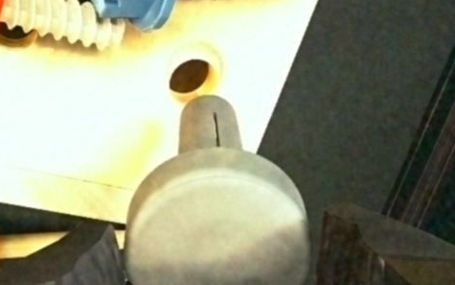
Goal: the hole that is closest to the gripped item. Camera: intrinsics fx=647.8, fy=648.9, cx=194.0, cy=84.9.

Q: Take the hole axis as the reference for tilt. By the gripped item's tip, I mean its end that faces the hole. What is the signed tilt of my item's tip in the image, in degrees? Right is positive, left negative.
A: 13.2°
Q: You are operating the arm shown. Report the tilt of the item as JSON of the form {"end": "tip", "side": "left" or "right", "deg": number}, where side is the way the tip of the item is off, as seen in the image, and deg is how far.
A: {"end": "tip", "side": "right", "deg": 13.2}
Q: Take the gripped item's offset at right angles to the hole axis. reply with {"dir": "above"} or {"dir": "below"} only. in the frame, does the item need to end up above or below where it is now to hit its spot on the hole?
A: {"dir": "below"}
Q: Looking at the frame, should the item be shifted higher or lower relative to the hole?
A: Lower
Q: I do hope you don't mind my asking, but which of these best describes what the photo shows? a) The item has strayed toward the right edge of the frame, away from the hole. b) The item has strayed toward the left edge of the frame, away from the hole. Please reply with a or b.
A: b
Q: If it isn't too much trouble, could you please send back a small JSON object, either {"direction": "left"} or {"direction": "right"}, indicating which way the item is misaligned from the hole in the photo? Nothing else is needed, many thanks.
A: {"direction": "left"}
